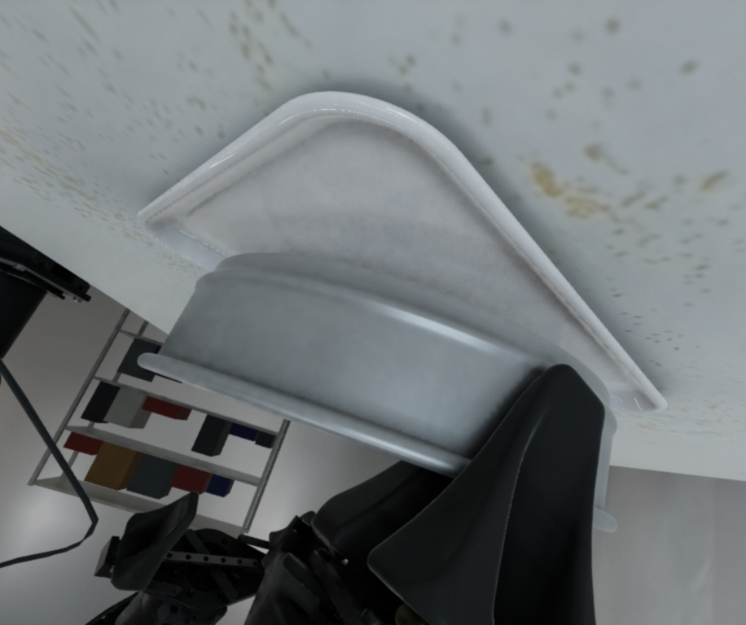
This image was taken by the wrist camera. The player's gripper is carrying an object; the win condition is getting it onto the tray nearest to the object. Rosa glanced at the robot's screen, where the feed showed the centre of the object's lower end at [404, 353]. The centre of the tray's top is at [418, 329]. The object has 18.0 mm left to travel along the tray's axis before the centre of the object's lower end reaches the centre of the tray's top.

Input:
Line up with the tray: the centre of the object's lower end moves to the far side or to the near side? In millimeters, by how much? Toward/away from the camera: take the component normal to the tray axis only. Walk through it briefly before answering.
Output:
Leading end at [404, 353], tray at [418, 329]
Gap along the axis ≈ 18.0 mm
Pushed straight on, it lands at [414, 321]
Its miss has a component of 6.4 px to the near side
Scale that way ≈ 0.56 px/mm
Offset = 6.4 / 0.56 = 11.4 mm
Answer: 11.4 mm to the far side

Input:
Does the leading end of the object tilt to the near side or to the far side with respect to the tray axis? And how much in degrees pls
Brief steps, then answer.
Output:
If it were straight, the object would be seen about 77° from end-on
It's seen about 77° from end-on
Its rear end leans 77 - 77 = 0°
Answer: 0 deg
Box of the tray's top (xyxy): [120, 46, 679, 420]
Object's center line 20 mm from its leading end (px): [391, 391]
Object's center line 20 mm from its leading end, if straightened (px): [392, 391]
